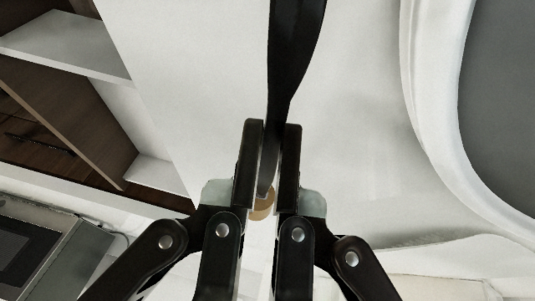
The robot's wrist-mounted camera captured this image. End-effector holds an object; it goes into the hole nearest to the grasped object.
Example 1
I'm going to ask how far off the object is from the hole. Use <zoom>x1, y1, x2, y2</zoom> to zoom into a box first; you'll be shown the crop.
<zoom>210, 140, 310, 240</zoom>
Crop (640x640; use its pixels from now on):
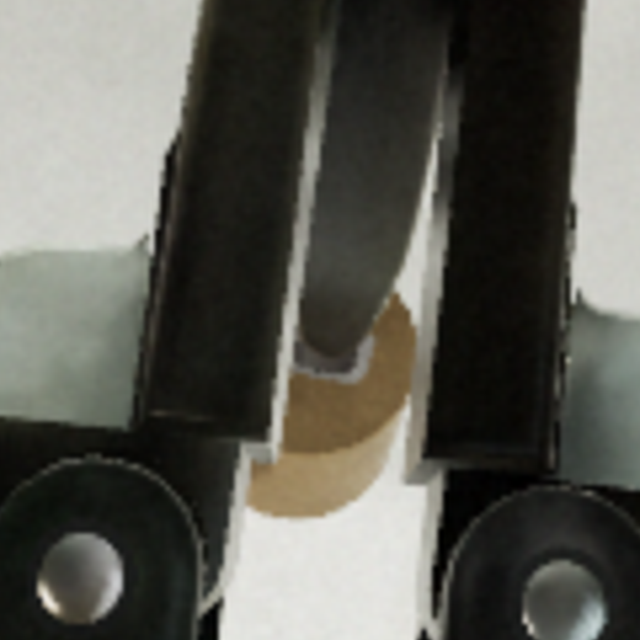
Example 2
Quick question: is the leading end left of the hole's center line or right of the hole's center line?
Right
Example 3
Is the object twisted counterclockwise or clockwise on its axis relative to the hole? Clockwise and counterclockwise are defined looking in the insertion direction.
Counterclockwise
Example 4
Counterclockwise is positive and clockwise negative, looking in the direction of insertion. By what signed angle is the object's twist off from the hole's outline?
+18°
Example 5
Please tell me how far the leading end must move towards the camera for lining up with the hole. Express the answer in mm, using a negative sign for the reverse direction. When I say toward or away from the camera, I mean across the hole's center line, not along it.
0
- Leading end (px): [331, 346]
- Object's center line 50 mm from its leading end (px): [362, 135]
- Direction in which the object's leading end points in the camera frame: [-0.08, 0.55, 0.83]
